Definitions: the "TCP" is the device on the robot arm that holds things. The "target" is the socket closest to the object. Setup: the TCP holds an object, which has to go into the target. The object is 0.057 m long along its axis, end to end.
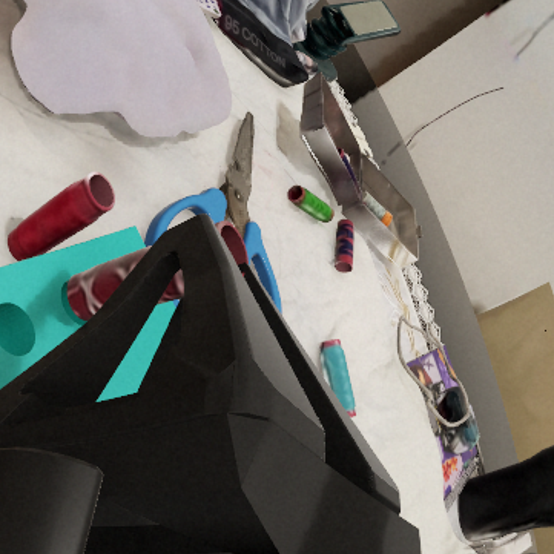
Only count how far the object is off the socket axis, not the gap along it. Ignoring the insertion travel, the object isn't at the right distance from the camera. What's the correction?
Move it farther from the camera.

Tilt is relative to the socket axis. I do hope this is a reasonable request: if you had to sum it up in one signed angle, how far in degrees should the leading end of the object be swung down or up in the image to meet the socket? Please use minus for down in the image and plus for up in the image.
-6.1°

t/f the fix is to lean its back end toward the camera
true

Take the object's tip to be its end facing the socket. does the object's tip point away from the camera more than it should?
no
